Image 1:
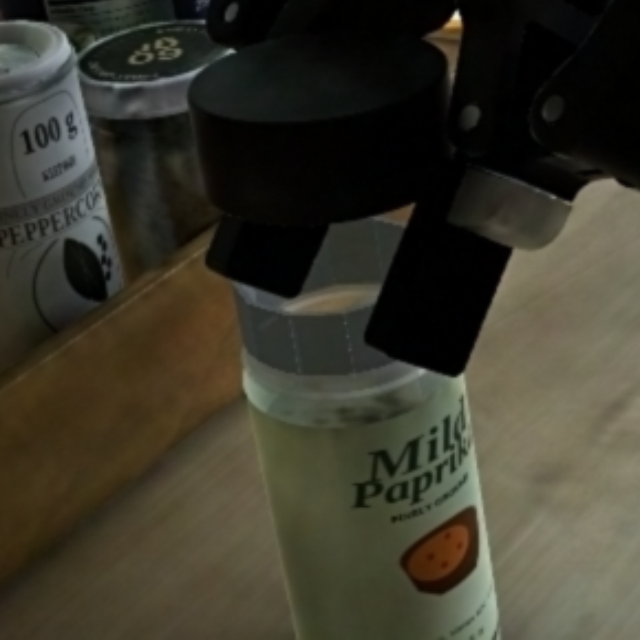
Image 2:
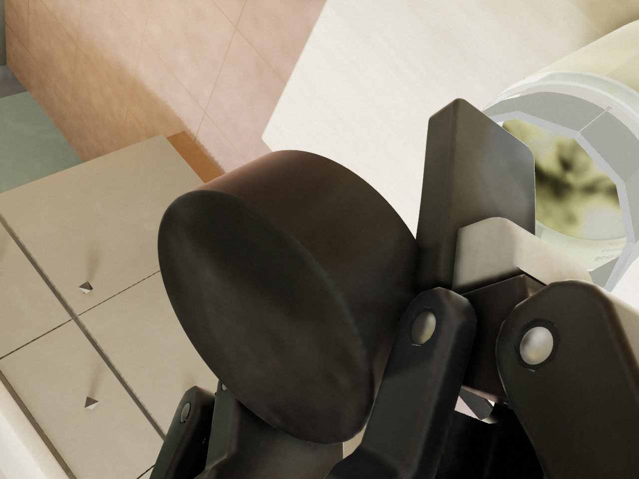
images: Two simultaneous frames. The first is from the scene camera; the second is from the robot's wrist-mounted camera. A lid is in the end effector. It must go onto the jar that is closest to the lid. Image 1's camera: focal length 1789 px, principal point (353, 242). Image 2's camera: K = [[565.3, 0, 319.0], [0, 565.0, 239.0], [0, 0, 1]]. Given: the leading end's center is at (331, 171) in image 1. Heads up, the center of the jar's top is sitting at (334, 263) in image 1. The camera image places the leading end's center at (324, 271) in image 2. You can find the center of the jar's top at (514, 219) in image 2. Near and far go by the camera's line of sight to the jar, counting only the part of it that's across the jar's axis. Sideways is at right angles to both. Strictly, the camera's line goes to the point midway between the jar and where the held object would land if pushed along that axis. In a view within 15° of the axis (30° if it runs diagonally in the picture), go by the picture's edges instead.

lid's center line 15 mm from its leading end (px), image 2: (270, 312)
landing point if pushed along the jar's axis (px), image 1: (354, 315)
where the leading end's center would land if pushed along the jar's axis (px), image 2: (416, 208)
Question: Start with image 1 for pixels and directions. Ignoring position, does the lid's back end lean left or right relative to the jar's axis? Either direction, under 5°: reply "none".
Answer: none
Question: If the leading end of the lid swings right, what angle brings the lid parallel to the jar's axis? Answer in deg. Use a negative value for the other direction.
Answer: 1
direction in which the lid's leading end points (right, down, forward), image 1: [0.13, 0.90, 0.43]
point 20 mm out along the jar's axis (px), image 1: (320, 177)
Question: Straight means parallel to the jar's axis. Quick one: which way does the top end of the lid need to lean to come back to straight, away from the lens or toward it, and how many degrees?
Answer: Toward the lens, 2°
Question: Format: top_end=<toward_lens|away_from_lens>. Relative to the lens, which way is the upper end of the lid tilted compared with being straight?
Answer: top_end=away_from_lens
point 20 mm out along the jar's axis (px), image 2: (463, 264)
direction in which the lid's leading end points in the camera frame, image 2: [0.63, -0.44, 0.64]
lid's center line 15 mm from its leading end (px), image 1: (321, 97)
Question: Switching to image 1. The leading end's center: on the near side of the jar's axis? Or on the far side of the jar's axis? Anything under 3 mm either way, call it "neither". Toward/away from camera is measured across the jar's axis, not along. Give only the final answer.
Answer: near side
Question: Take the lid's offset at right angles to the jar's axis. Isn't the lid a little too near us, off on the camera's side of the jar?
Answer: Yes
